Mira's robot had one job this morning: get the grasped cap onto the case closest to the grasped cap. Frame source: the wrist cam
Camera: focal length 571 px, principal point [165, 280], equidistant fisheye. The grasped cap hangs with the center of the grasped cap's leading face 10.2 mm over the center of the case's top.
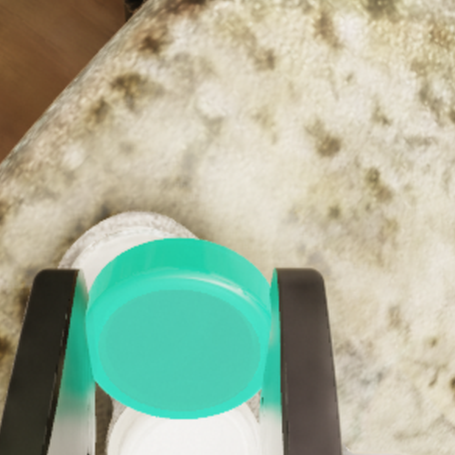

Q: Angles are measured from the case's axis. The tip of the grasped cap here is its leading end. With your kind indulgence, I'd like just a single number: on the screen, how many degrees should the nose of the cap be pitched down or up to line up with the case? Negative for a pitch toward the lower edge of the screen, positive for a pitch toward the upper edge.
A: -25.7°
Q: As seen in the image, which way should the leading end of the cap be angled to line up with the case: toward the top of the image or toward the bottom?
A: bottom
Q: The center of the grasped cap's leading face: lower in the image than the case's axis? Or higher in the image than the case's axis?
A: lower
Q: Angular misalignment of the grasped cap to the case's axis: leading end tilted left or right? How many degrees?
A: right, 10.6 degrees
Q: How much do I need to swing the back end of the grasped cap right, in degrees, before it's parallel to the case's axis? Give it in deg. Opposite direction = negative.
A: +10.6
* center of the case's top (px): [140, 305]
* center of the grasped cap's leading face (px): [181, 320]
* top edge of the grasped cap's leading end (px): [179, 236]
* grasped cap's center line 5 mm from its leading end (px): [180, 340]
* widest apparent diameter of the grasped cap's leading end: 192 px
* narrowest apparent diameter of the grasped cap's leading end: 152 px
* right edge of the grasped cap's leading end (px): [276, 328]
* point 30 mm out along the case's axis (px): [162, 349]
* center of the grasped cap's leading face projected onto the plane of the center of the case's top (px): [172, 308]
